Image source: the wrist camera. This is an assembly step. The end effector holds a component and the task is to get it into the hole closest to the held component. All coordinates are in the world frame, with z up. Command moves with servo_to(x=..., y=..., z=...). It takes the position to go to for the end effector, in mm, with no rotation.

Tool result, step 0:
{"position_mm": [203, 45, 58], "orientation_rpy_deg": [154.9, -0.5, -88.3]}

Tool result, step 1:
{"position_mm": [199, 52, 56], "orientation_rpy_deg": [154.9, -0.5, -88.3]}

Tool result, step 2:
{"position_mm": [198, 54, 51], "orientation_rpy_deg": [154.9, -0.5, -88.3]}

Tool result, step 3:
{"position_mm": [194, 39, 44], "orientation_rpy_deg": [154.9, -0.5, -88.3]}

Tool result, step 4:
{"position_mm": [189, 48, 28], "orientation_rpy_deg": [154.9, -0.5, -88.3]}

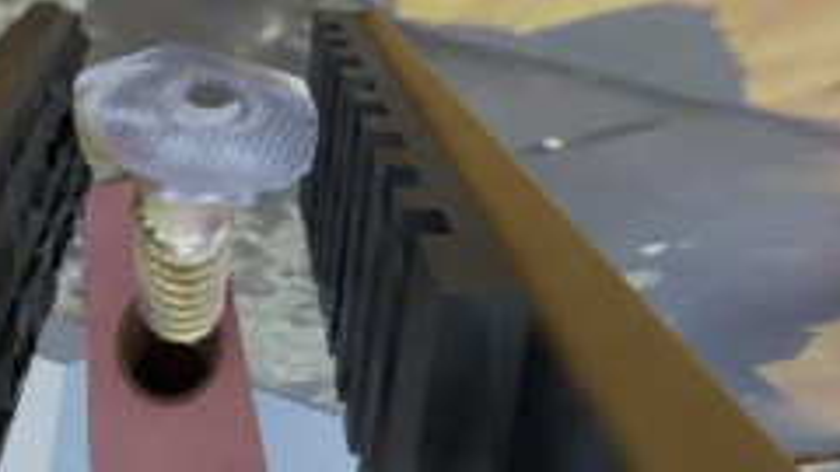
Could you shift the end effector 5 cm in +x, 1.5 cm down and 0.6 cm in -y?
servo_to(x=239, y=42, z=13)

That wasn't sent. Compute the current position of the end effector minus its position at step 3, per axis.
[-5, 9, -16]
